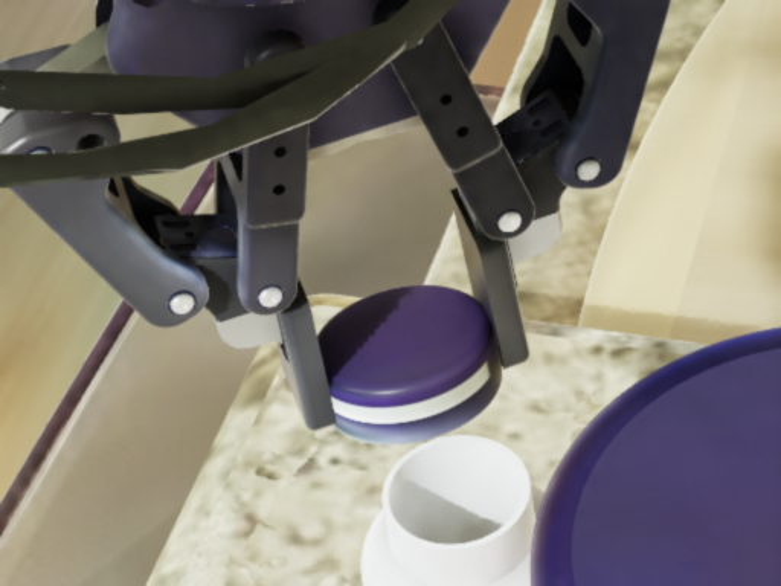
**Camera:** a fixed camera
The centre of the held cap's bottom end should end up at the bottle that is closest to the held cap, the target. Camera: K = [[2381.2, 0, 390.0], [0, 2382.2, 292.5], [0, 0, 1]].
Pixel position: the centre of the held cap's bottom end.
(413, 389)
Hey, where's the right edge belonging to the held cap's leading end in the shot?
(502, 369)
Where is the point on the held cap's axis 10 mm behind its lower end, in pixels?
(403, 352)
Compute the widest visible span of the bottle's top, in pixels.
150 px
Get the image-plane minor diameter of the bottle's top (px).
113 px
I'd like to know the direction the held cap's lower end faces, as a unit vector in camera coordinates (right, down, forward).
[0.20, 0.82, 0.54]
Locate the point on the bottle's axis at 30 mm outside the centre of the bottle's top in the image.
(440, 402)
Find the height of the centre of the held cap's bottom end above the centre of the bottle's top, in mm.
32.9 mm
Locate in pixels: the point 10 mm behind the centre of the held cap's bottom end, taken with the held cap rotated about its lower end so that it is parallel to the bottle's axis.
(407, 357)
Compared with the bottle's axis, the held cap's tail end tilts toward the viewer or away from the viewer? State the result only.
Away
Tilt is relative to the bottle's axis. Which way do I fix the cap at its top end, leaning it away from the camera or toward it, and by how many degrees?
Toward the camera, 11°
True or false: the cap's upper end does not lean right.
true
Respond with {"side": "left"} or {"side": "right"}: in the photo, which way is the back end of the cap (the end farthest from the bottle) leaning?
{"side": "left"}
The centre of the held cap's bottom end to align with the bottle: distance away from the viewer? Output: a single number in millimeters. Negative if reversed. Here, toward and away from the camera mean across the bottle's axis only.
-2.6
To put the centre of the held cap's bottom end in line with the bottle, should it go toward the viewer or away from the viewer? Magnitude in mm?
Toward, 2.6 mm
